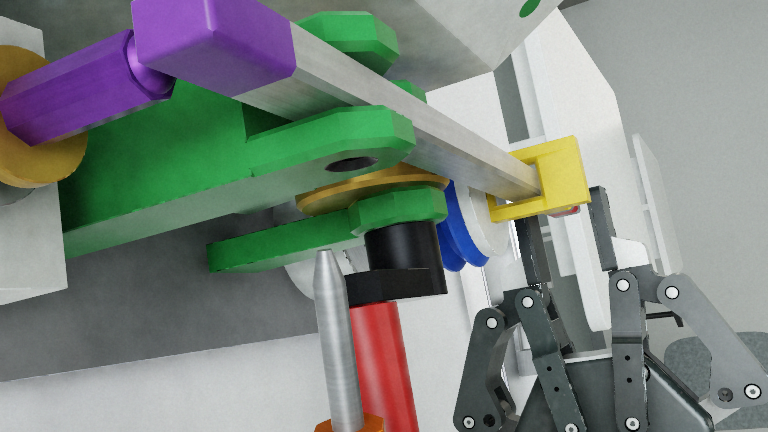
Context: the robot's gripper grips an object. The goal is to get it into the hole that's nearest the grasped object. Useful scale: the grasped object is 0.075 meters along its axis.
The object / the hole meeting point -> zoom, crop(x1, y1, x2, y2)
crop(130, 82, 480, 432)
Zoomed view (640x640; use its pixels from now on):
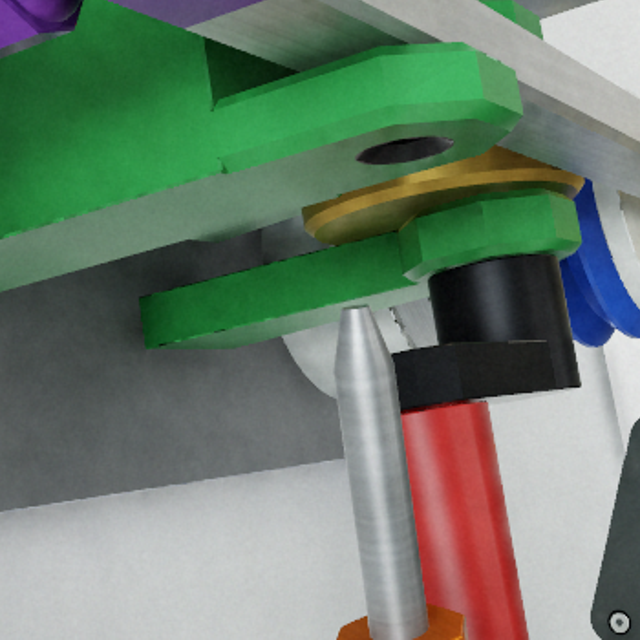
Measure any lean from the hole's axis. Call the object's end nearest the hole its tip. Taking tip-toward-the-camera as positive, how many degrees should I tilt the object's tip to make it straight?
-15 degrees
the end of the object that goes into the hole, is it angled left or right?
right
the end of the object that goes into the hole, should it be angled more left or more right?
left
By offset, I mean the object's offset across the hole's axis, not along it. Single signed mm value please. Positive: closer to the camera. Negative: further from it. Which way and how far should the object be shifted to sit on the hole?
-7
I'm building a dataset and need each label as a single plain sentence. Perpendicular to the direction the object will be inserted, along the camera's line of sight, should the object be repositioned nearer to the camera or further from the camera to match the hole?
It should be repositioned further from the camera.
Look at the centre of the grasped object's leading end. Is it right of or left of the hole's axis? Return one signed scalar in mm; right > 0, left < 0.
-7
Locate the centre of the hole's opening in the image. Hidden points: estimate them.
(404, 150)
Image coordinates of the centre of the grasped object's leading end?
(355, 307)
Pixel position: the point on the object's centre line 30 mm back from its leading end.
(395, 601)
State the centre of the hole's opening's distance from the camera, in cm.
13.5 cm
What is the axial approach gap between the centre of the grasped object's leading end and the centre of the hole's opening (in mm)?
16 mm
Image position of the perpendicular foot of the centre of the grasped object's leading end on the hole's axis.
(430, 303)
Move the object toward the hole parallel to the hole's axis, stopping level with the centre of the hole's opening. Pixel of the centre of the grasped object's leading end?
(330, 145)
